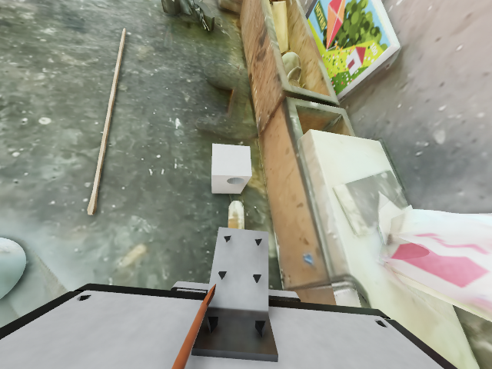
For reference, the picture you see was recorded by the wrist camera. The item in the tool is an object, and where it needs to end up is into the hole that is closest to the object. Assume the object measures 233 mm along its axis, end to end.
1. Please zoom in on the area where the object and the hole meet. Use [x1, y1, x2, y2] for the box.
[180, 150, 280, 250]
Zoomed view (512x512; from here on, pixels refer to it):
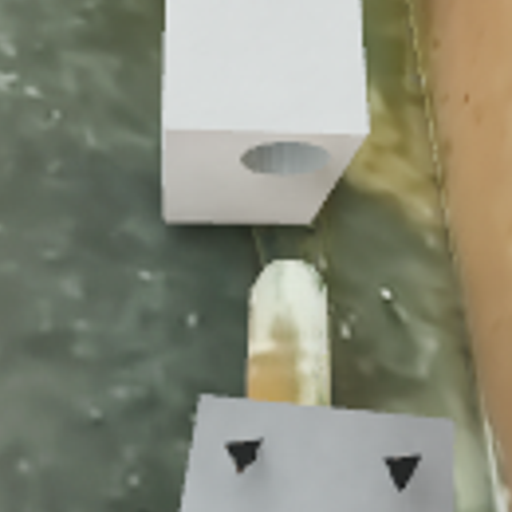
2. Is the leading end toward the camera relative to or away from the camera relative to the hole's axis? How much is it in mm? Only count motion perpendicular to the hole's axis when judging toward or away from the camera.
Can't tell exactly from this view: somewhere between 6.0 mm toward and 6.0 mm away. I'd look again from closer, or from another side.
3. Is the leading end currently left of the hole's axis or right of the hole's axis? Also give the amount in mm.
0.0 mm
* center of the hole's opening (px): (285, 159)
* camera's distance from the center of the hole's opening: 19.0 cm
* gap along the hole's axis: 26.0 mm
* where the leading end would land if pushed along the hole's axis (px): (285, 164)
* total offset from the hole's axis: 3.5 mm
